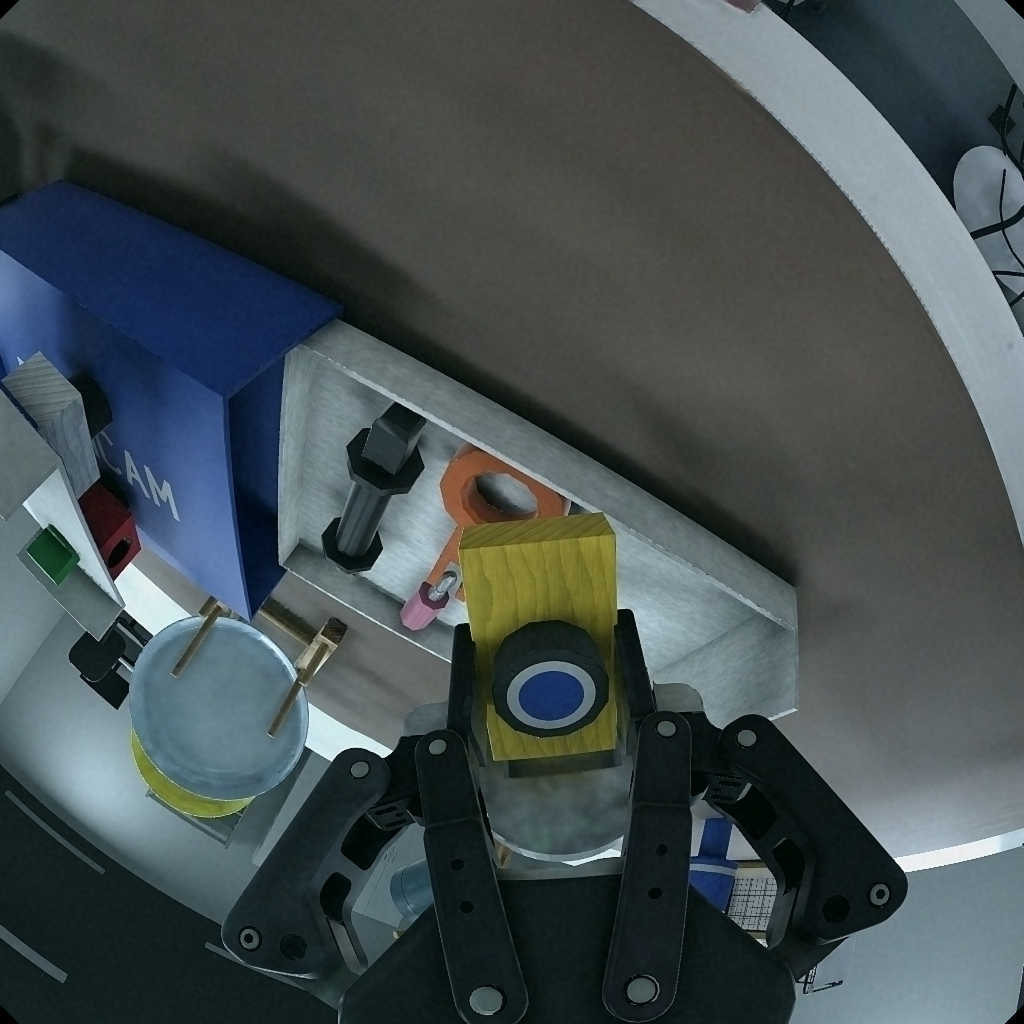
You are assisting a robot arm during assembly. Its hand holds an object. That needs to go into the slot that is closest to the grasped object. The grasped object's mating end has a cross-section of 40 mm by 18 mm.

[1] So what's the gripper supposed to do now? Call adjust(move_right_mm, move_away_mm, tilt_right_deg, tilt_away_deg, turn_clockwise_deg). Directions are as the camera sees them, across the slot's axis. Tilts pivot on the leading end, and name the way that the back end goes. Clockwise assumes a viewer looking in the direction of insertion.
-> adjust(2.4, -1.9, 0, -25, 0)

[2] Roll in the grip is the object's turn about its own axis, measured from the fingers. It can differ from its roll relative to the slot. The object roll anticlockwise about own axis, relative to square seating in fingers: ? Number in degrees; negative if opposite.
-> +2

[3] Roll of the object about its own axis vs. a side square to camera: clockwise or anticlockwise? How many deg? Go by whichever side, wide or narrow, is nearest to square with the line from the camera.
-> 1° anticlockwise
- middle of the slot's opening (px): [560, 748]
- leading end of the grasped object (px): [553, 738]
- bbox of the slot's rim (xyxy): [501, 717, 622, 778]
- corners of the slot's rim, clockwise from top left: [501, 730], [614, 717], [622, 765], [503, 778]
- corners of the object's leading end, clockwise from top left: [494, 725], [607, 714], [615, 749], [493, 761]
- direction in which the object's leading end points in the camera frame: [0.10, 0.95, 0.31]
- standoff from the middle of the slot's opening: 6.6 mm
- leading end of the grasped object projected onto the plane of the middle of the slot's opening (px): [553, 744]
